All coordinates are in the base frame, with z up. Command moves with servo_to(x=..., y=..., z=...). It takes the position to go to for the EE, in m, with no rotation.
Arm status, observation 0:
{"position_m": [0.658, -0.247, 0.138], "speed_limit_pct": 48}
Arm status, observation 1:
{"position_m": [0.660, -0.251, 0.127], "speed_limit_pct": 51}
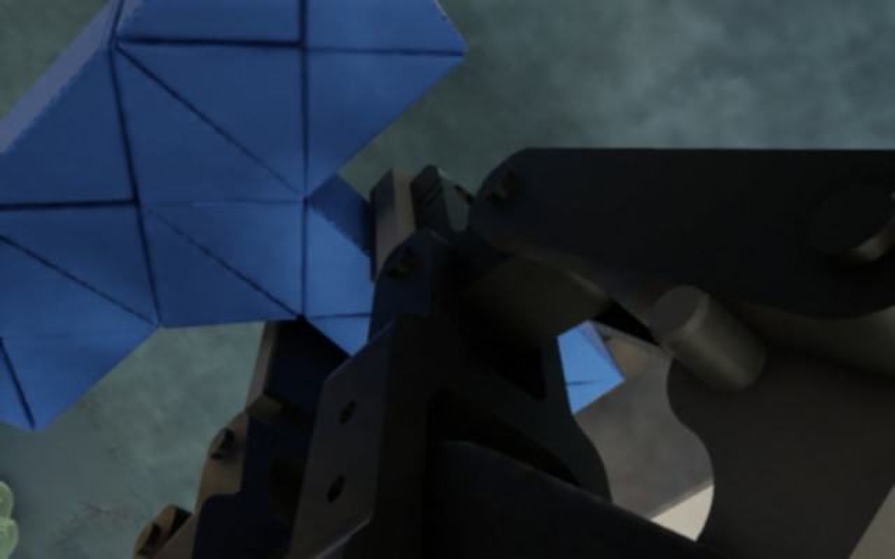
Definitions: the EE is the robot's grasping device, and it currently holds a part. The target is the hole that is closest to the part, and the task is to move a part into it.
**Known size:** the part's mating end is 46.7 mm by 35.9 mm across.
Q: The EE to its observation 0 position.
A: servo_to(x=0.658, y=-0.247, z=0.138)
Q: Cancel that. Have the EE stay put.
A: servo_to(x=0.660, y=-0.251, z=0.127)
